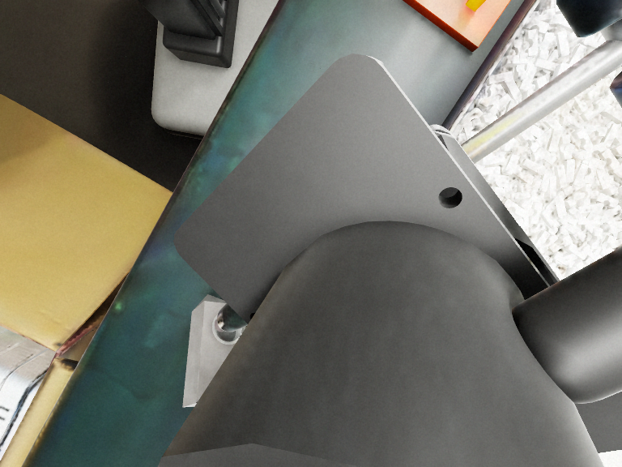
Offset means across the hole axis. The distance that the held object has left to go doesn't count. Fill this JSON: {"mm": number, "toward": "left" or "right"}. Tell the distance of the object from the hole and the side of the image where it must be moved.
{"mm": 7.9, "toward": "right"}
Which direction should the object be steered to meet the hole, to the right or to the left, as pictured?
It should be steered to the right.
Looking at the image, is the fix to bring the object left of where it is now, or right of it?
The fix is to bring it right.
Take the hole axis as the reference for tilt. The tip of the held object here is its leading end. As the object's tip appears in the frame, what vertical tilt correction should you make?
Tip tilted up
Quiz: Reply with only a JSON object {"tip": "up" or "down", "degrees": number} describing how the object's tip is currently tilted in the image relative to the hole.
{"tip": "down", "degrees": 9.4}
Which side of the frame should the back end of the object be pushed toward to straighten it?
Left
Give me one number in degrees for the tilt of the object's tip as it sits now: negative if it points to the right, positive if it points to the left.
+10.0°
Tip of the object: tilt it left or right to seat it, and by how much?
Right by 10.0°
